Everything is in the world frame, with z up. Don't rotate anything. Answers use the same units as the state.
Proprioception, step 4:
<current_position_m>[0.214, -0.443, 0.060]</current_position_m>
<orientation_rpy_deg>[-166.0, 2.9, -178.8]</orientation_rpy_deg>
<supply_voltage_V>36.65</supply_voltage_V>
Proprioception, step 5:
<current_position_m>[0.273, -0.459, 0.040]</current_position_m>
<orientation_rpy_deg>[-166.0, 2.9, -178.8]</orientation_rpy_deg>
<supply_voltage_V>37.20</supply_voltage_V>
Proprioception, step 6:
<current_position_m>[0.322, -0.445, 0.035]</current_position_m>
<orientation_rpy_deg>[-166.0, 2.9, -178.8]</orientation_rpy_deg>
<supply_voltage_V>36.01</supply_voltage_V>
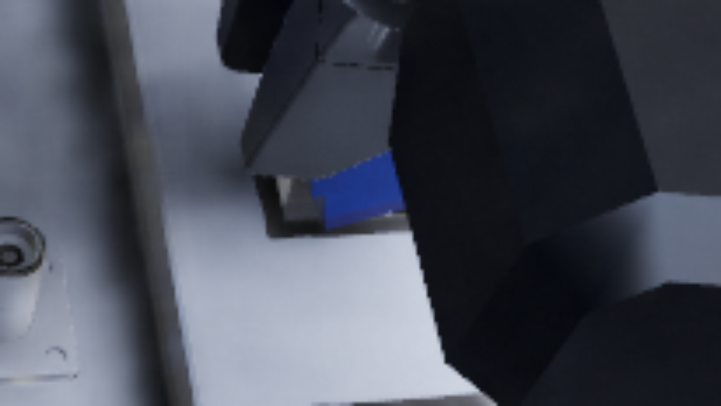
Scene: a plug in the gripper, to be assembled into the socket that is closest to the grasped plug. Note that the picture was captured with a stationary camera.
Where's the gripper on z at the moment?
0.035 m
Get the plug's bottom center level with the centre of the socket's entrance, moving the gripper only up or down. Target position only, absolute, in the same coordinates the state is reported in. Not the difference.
[0.322, -0.445, 0.032]
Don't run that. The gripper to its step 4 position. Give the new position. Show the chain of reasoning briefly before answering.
Now at [0.322, -0.445, 0.035]
Move by [-0.108, 0.002, 0.025]
x: 0.322 - 0.108 = 0.214
y: -0.445 + 0.002 = -0.443
z: 0.035 + 0.025 = 0.060
Final answer: [0.214, -0.443, 0.060]
